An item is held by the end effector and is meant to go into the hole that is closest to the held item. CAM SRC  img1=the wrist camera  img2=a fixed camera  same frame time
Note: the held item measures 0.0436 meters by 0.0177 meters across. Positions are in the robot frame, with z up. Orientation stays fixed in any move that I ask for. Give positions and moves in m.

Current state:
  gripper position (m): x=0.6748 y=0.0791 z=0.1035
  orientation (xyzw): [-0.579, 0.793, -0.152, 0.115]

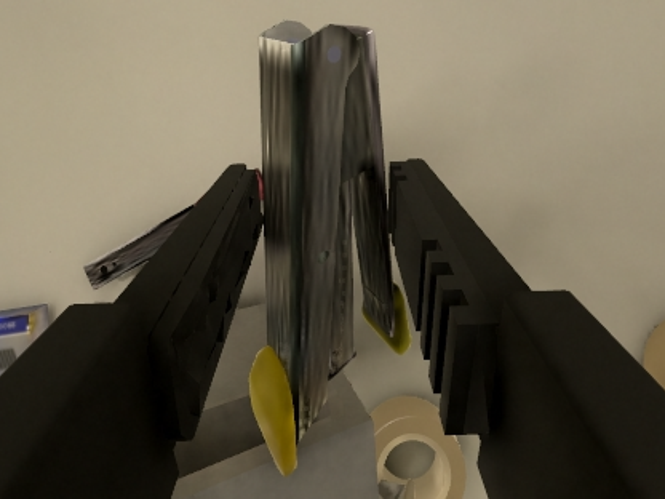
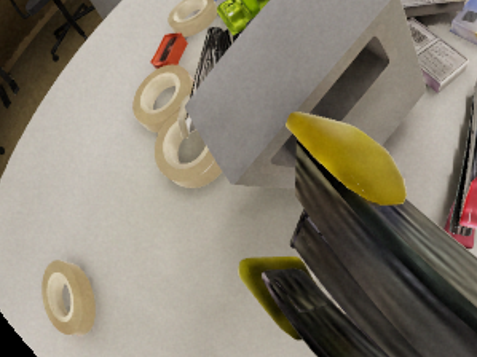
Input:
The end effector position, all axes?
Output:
x=0.6748 y=0.0791 z=0.1035
